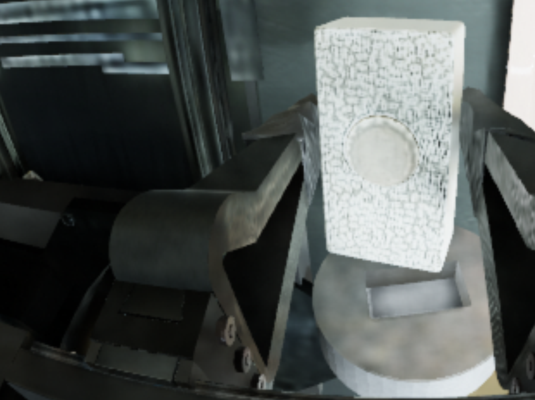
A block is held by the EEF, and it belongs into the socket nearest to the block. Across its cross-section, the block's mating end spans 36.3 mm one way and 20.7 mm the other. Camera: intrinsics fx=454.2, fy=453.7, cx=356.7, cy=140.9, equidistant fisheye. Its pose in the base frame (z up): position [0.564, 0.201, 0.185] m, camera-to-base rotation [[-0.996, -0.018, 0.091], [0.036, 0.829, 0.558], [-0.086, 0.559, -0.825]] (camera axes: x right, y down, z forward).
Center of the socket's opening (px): (416, 288)
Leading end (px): (391, 244)
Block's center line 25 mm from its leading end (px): (392, 175)
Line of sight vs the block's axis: 54.3°
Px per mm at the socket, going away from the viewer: 2.0
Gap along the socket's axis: 39.6 mm
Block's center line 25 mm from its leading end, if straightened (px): (392, 184)
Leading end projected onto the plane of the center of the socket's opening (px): (389, 314)
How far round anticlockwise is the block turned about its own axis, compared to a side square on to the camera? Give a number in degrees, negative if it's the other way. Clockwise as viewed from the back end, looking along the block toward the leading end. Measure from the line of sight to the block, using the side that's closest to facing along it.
-15.4
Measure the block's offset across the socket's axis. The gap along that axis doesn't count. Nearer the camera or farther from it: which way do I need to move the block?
Farther from it.
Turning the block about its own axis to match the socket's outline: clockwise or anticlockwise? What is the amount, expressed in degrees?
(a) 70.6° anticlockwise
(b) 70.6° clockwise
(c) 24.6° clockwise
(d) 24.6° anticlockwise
d
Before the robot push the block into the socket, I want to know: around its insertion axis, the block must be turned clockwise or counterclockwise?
Counterclockwise
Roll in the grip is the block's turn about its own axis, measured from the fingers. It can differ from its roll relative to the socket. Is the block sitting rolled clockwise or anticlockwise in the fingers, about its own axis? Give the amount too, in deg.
Clockwise, 15.4°
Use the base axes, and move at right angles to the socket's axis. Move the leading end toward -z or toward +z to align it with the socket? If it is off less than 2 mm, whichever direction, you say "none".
-z
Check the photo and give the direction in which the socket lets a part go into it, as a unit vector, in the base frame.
[0.00, 1.00, 0.00]
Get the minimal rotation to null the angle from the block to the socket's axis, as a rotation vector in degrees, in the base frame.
[-11, 0, 0]
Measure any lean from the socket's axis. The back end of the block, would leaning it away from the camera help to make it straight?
No
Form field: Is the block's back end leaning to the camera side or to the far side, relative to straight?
The back end leans 11.3° to the far side.
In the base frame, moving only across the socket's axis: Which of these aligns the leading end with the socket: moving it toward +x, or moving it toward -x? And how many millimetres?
-x, 10.5 mm
